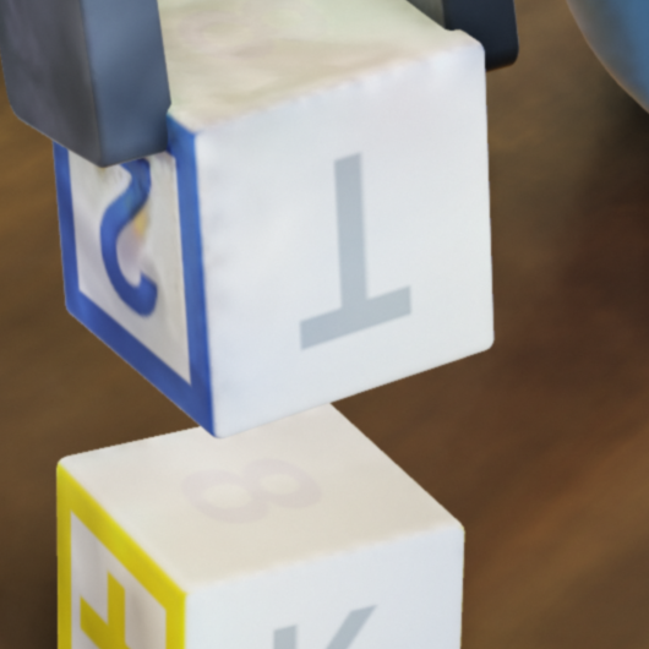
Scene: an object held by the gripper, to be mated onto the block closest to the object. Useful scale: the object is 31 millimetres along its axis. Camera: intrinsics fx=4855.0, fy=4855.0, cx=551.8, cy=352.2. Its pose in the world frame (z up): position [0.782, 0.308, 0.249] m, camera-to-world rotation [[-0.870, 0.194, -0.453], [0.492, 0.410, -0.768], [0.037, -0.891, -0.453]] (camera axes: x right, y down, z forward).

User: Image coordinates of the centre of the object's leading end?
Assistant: [278, 332]
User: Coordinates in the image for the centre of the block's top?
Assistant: [258, 489]
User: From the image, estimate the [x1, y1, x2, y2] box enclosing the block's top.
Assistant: [50, 393, 471, 593]
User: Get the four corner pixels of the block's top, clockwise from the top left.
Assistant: [50, 454], [327, 393], [471, 524], [184, 593]
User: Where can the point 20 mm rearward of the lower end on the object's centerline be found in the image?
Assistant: [267, 139]
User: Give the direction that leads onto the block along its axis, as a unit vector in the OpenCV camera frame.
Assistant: [-0.04, 0.89, 0.45]
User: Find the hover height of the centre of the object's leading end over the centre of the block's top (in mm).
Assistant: 17.7
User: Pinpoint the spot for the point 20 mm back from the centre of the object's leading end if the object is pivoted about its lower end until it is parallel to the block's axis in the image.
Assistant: [281, 135]
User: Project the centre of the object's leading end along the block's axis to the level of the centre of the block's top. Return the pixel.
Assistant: [276, 499]
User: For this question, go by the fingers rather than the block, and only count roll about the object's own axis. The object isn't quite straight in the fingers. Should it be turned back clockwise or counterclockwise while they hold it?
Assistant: It should be turned back clockwise, 3.1 degrees.
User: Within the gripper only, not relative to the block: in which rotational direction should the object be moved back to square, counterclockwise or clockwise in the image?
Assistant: Clockwise
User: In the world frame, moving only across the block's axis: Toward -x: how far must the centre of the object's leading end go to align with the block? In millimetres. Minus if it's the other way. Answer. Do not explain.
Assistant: -0.6
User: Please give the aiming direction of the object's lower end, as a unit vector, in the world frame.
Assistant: [-0.08, -0.01, -1.00]
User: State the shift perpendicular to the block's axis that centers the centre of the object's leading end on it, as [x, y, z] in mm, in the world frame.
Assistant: [0.6, -2.6, 0.0]
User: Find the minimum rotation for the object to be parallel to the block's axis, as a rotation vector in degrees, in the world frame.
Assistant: [1, -4, 0]
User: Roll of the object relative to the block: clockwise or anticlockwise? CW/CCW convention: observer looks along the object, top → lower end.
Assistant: anticlockwise
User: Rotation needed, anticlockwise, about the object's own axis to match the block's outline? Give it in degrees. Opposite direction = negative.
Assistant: -3.4
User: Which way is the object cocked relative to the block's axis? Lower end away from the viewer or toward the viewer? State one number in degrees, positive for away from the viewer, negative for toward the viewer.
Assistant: 2.4
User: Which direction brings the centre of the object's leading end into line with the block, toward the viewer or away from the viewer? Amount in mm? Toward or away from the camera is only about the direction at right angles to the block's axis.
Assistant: 2.1 mm away
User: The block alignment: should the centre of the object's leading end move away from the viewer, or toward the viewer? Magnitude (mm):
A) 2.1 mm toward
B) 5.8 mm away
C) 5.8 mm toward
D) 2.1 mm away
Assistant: D
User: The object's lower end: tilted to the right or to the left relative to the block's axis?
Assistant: right
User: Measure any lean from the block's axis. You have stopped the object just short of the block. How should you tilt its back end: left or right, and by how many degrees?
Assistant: Right, 3.6°
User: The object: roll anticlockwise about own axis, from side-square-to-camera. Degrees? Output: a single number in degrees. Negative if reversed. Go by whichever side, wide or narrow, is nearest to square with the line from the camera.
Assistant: 28.4
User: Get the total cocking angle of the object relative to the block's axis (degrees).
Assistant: 4.4
